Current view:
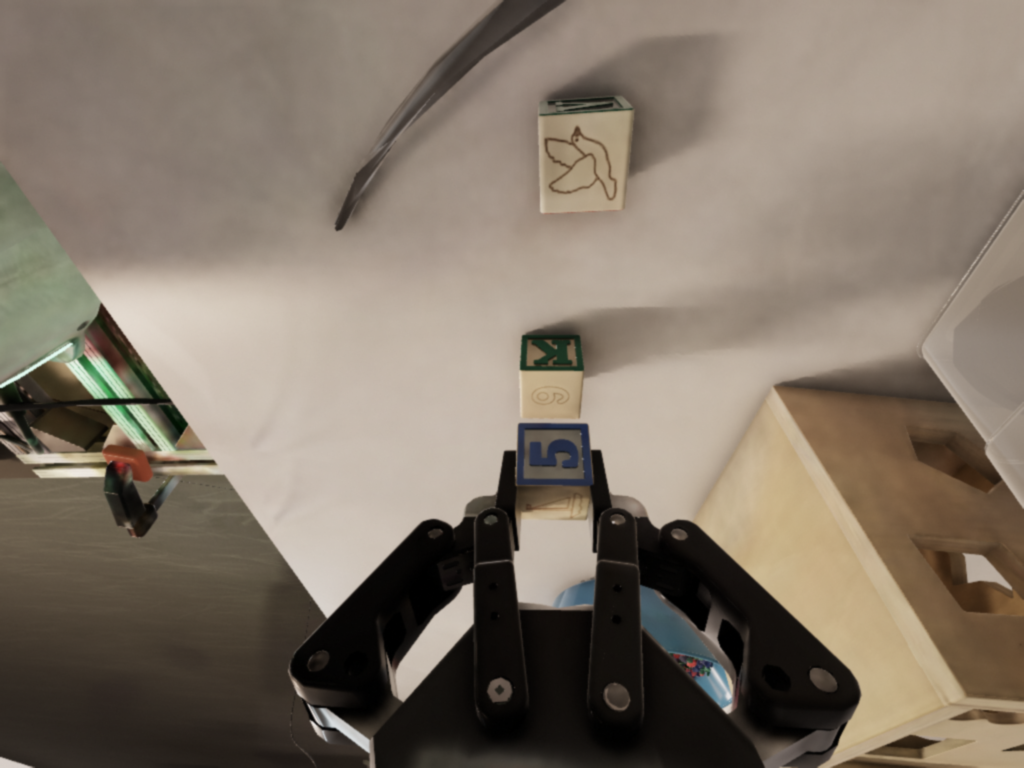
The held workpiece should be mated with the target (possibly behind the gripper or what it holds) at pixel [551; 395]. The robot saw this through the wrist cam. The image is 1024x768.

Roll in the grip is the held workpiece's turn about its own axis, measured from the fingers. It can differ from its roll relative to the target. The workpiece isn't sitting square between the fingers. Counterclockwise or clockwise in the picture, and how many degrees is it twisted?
Clockwise, 2°
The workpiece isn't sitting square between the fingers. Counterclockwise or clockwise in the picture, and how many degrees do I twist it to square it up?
Counterclockwise, 2°
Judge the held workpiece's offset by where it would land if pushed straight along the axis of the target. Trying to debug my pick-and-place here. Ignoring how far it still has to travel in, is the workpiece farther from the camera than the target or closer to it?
Farther
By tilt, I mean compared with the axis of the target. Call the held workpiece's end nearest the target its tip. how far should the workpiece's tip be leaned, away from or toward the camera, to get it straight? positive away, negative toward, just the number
+10°
